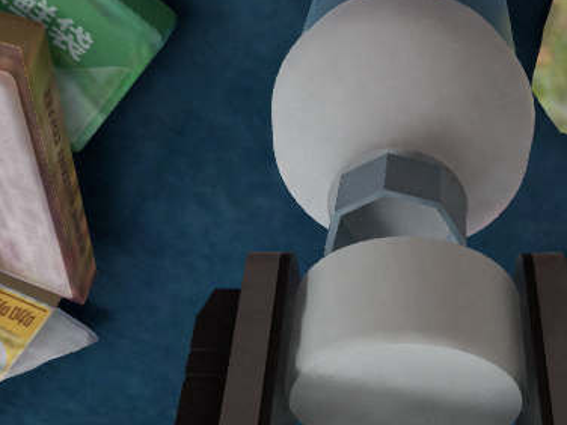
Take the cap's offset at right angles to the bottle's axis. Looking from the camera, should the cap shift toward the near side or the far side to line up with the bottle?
Far side
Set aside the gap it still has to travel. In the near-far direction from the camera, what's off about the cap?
It's too near the camera.
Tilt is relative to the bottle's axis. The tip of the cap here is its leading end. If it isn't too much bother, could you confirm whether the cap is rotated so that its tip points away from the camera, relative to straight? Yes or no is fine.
No
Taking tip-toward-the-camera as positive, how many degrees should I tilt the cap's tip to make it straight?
-10.6 degrees
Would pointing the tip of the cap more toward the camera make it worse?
Yes
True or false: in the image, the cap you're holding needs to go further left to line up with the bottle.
True
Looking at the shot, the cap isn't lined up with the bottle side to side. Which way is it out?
Right
